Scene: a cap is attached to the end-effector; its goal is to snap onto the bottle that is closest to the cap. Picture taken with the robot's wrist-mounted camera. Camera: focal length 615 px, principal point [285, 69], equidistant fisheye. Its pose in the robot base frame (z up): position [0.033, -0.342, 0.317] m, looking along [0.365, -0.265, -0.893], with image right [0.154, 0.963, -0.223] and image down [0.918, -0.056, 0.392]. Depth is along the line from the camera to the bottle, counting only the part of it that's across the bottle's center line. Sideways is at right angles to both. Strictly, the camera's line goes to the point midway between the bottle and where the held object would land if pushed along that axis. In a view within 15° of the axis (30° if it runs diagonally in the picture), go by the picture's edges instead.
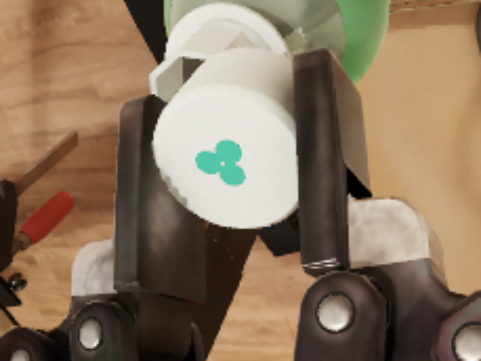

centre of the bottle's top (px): [198, 101]
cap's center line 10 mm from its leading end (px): [241, 140]
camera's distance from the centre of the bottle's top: 13.3 cm
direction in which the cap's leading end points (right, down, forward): [0.20, -0.39, 0.90]
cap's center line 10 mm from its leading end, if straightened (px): [240, 141]
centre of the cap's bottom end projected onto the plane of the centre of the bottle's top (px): [260, 106]
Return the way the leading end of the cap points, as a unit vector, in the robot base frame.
[0.01, -0.02, -1.00]
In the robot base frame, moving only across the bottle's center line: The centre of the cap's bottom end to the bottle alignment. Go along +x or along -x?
-x
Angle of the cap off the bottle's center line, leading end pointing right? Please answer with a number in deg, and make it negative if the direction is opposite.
-1
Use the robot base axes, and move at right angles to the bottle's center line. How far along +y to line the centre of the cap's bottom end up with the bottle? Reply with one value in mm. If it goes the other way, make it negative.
-13.7
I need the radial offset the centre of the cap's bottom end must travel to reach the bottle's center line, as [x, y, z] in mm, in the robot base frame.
[-1.7, -13.7, 0.0]
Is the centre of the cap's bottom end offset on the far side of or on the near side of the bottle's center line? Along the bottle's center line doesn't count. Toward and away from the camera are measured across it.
near side
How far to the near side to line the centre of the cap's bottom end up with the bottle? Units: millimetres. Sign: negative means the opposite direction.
-7.8
